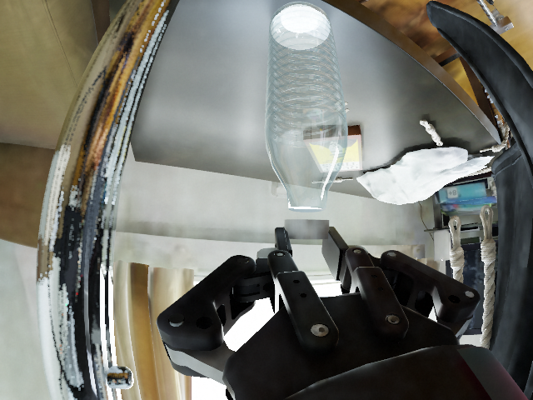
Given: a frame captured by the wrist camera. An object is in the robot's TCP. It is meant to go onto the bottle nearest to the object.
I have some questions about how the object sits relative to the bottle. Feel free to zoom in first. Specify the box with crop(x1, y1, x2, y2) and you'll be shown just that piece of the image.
crop(260, 180, 360, 280)
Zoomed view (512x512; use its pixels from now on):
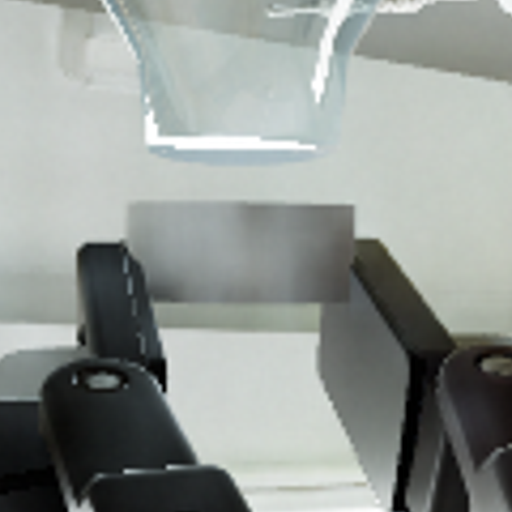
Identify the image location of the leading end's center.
x=240, y=204
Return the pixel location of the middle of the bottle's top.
x=243, y=149
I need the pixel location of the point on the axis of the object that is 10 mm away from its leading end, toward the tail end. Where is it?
x=239, y=282
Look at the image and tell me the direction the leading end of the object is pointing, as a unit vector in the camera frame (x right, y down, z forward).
[0.02, -1.00, 0.10]
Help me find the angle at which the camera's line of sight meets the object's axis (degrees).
88.9°
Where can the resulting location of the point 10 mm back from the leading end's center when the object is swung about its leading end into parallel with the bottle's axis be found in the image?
x=240, y=282
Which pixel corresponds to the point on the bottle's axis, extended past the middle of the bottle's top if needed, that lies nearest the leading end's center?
x=243, y=204
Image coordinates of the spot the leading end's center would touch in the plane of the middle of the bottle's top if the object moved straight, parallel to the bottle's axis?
x=240, y=149
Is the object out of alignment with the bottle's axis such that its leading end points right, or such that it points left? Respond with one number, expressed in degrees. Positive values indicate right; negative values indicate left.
0.7
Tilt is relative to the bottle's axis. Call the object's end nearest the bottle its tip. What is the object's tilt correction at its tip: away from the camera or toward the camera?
The tip needs 7.1° away from the camera.
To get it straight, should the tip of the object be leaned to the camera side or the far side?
Lean it 7.1° to the far side.
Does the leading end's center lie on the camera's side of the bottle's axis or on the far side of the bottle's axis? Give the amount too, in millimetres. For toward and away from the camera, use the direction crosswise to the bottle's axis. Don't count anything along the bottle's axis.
Hard to tell from this view: probably between 1.0 mm to the camera's side and 12.0 mm to the far side. I'd look again from closer, or from another side.
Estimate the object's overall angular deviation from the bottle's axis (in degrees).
7.1°
